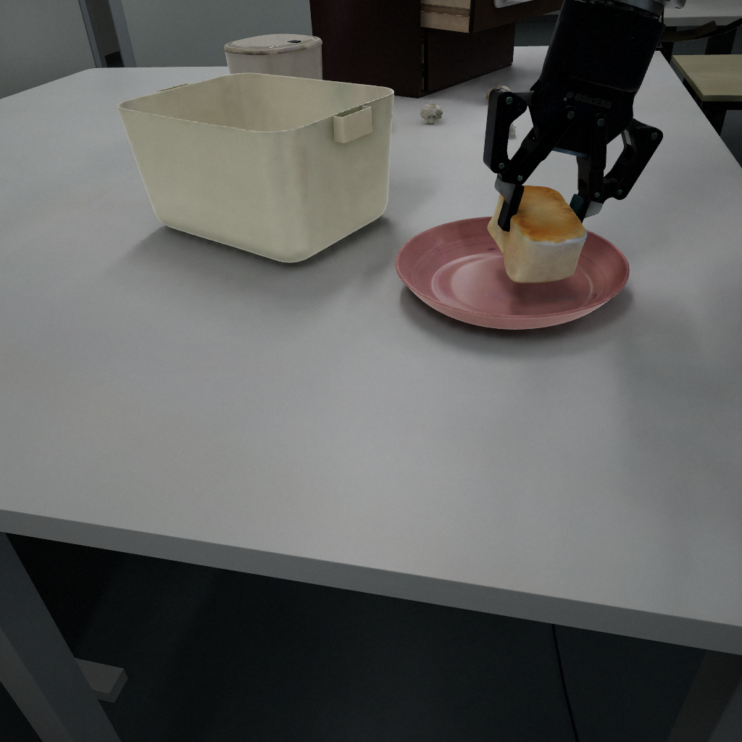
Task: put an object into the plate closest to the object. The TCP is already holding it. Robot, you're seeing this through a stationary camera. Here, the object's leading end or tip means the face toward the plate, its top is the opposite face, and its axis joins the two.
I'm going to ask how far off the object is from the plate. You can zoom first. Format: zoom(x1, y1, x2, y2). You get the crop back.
zoom(302, 10, 742, 450)
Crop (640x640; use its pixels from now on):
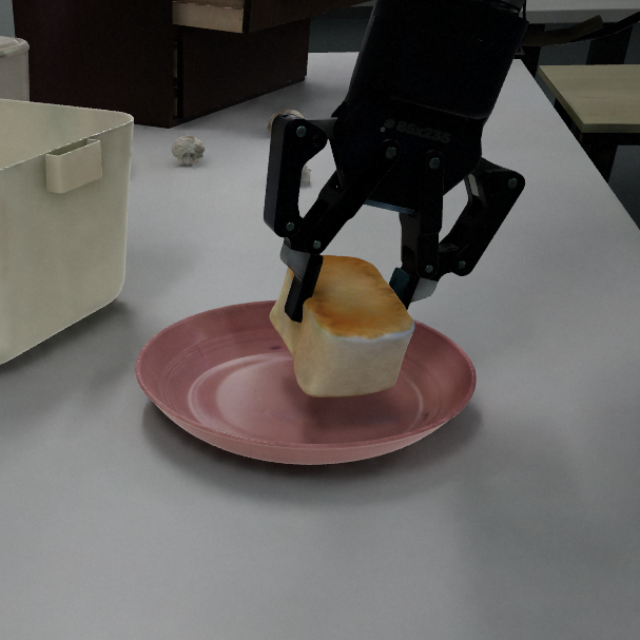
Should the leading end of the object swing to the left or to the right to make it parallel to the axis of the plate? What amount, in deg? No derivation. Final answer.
5° right
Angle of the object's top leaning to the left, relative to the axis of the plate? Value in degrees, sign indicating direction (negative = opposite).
-5
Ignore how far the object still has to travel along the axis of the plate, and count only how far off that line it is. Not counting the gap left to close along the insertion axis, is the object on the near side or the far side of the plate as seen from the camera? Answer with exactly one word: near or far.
far
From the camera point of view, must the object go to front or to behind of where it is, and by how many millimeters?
To front, 4 mm
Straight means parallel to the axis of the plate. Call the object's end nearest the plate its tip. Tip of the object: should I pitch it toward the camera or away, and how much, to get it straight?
Toward, 4°
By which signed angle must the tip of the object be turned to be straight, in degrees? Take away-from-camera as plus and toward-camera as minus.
-4°
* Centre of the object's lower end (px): (331, 350)
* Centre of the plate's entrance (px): (301, 362)
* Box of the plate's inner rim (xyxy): [139, 301, 471, 443]
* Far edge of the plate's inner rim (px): (308, 300)
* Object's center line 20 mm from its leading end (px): (337, 320)
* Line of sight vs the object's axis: 62°
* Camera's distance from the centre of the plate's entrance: 58.9 cm
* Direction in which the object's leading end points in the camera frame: [-0.02, 0.77, 0.64]
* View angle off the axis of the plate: 65°
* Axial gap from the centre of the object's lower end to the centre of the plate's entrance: 7 mm
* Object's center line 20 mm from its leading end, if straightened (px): (334, 319)
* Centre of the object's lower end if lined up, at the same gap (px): (301, 352)
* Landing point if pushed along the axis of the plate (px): (330, 360)
